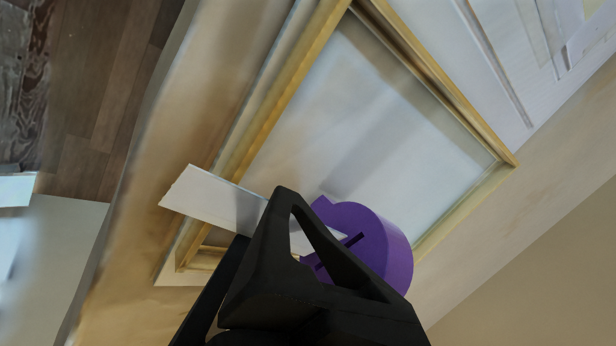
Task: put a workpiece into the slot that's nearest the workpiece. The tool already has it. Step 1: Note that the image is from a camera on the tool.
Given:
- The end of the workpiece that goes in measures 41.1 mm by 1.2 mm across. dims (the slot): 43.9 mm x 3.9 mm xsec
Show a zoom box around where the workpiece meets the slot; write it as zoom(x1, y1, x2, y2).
zoom(120, 46, 420, 346)
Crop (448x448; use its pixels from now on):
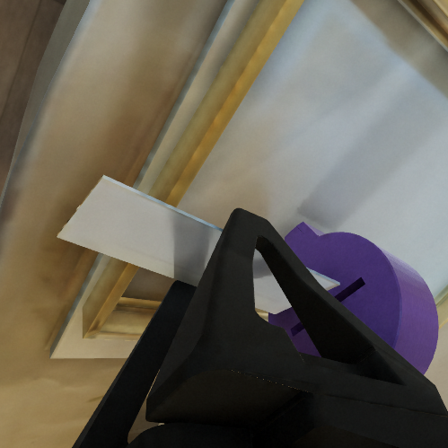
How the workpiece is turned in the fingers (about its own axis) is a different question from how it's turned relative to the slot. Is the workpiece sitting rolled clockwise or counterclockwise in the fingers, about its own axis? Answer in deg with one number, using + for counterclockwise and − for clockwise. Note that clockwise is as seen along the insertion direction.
-16
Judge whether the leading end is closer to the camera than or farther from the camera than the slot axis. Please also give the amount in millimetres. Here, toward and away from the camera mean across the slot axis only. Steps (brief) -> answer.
Leading end at (305, 299), slot at (326, 307)
Gap along the axis ≈ 14.4 mm
Pushed straight in, it lands at (325, 306)
Its miss has a component of 1.2 px farther from the camera
Scale that way ≈ 1.81 px/mm
Offset = 1.2 / 1.81 = 0.7 mm
So: 0.7 mm farther
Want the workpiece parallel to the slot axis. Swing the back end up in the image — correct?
no
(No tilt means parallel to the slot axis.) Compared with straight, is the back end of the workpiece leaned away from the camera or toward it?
Away from the camera
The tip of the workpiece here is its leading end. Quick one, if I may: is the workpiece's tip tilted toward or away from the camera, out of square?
Toward
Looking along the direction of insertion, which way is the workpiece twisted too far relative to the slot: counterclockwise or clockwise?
clockwise
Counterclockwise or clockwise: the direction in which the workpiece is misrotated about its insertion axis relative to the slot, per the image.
clockwise
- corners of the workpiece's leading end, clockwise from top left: (275, 312), (340, 282), (341, 285), (275, 314)
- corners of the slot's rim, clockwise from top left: (290, 329), (361, 276), (365, 284), (292, 336)
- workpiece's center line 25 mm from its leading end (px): (259, 281)
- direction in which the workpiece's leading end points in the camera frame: [0.76, 0.43, 0.49]
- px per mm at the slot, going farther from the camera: 1.8
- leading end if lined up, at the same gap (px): (306, 301)
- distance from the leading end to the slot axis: 0.8 mm
